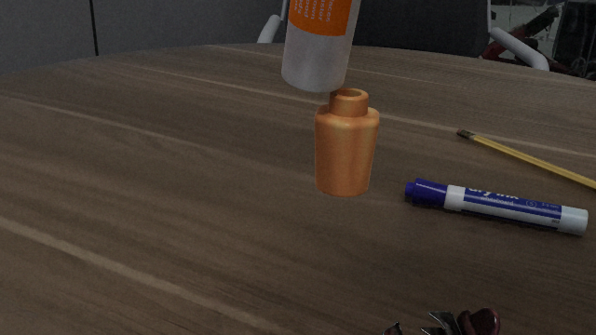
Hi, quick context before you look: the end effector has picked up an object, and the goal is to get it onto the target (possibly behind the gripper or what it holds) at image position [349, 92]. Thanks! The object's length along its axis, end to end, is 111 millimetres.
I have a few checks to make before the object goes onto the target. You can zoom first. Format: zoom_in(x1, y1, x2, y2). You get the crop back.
zoom_in(220, 0, 380, 160)
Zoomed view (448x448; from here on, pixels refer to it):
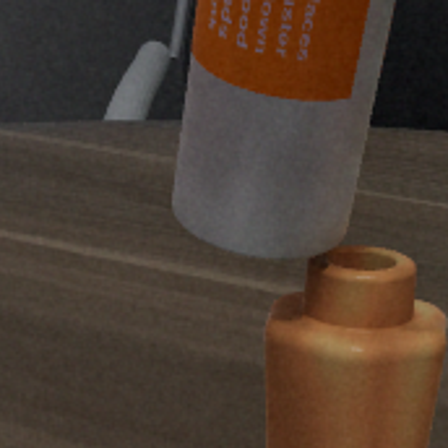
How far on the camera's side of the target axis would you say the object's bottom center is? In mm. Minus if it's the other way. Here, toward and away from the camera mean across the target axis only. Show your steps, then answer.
Bottom at [259, 216], target at [362, 259]
Gap along the axis ≈ 3.5 mm
Pushed straight on, it lands at [257, 249]
Its miss has a component of 2.8 px farther from the camera
Scale that way ≈ 2.92 px/mm
Offset = 2.8 / 2.92 = 1.0 mm
Answer: -1.0
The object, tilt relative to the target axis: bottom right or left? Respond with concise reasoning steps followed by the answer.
Bottom at [259, 216]
10 mm back along its center line: [275, 123]
If it were straight, that would be at [264, 114]
The difference has a component of 11.7 px right
At about 10.43 px/mm, that's 11.7 / 10.43 = 1.1 mm
Its top leans asin(1.1 / 10) = 6° that way, so its bottom points left
Answer: Left
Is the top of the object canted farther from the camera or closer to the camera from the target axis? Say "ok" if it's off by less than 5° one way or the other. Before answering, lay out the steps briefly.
If it were straight, the object would be seen about 75° from end-on
It's seen about 63° from end-on
Its top leans 75 - 63 = 12° closer to the camera, so its bottom points farther from the camera
Answer: Closer
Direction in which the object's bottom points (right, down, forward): [-0.14, 0.79, 0.60]
